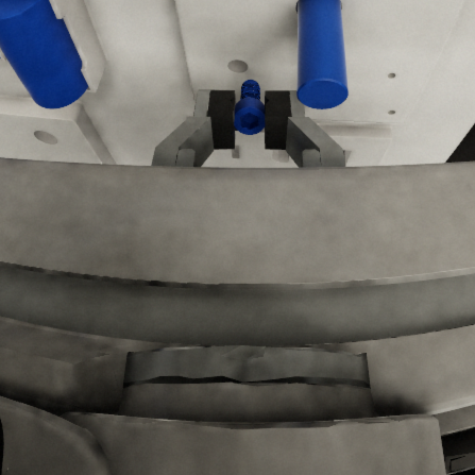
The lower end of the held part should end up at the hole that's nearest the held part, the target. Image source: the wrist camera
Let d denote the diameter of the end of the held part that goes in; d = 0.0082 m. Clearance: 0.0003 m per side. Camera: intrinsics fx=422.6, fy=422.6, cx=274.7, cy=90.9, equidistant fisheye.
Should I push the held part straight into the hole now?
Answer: No. Swing the held part's tail end 26 degrees away from the camera, pivoting on its leading end. Shift the held part 6.7 mm left and 3.8 mm towards the camera. Then guide it straight in.

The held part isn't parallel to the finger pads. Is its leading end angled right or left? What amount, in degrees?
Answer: 0 degrees
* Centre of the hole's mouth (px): x=237, y=66

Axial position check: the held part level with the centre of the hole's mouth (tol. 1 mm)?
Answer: No
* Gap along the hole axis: 7.9 mm
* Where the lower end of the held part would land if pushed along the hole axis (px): x=252, y=73
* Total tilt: 26 degrees
